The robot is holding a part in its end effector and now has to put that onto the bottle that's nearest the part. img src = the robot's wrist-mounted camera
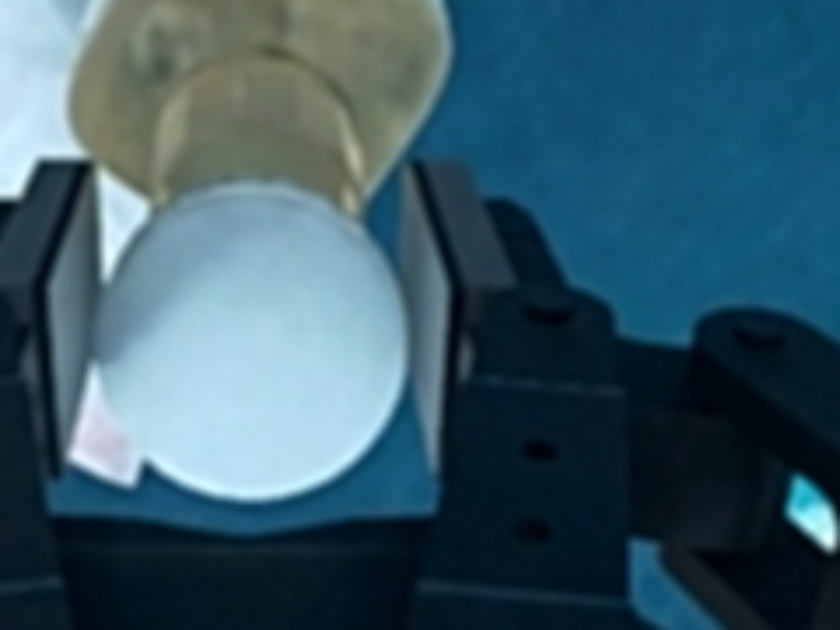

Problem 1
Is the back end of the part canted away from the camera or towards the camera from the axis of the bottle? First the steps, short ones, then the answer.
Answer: Leading end at [251, 325]
10 mm back along its center line: [250, 336]
If it were straight, that would be at [251, 374]
The difference has a component of 31.3 px towards the camera
At about 6.51 px/mm, that's 31.3 / 6.51 = 4.8 mm
Its back end leans asin(4.8 / 10) = 29° that way, so its leading end points away from the camera
Answer: towards

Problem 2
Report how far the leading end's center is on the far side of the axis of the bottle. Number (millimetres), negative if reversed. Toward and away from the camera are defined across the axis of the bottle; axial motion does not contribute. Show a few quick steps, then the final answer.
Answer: Leading end at [251, 325], bottle at [255, 215]
Gap along the axis ≈ 28.8 mm
Pushed straight on, it lands at [251, 206]
Its miss has a component of 8.7 px towards the camera
Scale that way ≈ 5.82 px/mm
Offset = 8.7 / 5.82 = 1.5 mm
Answer: -1.5

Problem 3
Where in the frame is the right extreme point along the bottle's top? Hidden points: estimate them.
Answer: [365, 215]

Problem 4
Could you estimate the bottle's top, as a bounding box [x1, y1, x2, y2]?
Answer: [147, 118, 365, 303]

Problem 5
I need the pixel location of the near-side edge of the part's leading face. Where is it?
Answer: [251, 175]

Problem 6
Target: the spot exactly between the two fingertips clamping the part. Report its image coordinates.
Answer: [249, 254]

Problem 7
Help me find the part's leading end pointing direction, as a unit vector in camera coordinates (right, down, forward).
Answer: [0.00, 0.05, 1.00]

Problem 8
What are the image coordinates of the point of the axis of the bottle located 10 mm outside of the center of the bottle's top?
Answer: [256, 253]

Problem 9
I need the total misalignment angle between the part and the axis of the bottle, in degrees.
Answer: 29°
